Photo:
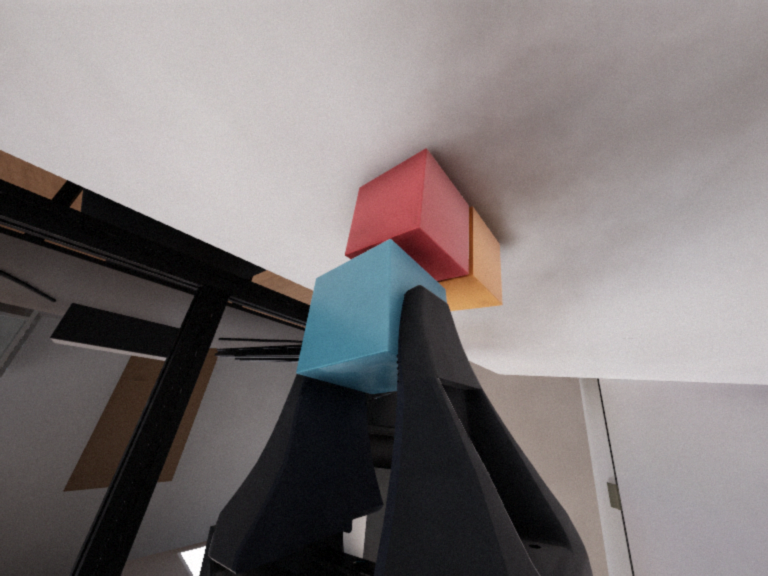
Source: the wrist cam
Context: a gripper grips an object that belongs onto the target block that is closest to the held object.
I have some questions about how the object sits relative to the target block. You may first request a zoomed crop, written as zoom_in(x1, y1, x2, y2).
zoom_in(240, 90, 570, 420)
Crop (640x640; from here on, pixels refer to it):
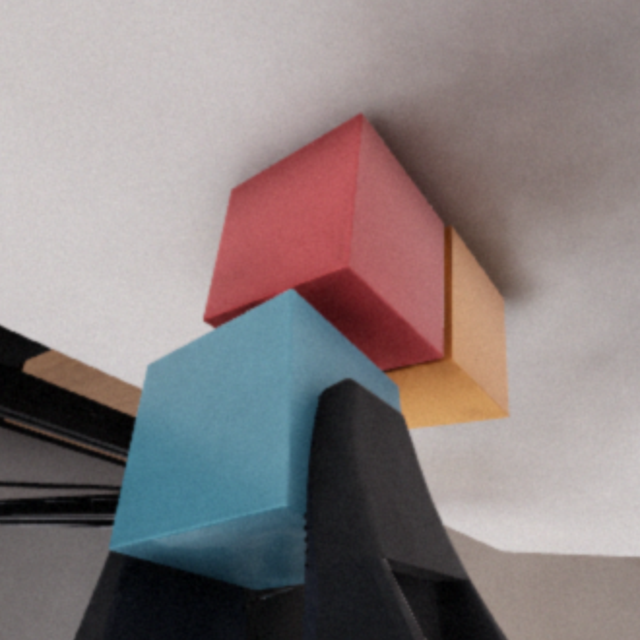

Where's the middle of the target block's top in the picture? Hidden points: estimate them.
(323, 340)

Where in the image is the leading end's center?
(275, 374)

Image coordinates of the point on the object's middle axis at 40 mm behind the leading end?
(266, 560)

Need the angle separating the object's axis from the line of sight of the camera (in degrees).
57°

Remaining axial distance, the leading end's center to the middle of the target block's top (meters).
0.0101 m

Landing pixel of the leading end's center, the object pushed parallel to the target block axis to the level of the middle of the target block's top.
(281, 334)

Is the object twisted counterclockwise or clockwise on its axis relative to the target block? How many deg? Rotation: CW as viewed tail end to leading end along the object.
clockwise, 1°

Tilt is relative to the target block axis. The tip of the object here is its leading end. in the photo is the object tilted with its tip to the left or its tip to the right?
left

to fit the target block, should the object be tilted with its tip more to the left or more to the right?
right

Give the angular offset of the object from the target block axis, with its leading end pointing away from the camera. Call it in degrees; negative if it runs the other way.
+9

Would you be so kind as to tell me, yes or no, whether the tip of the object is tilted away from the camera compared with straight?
Yes
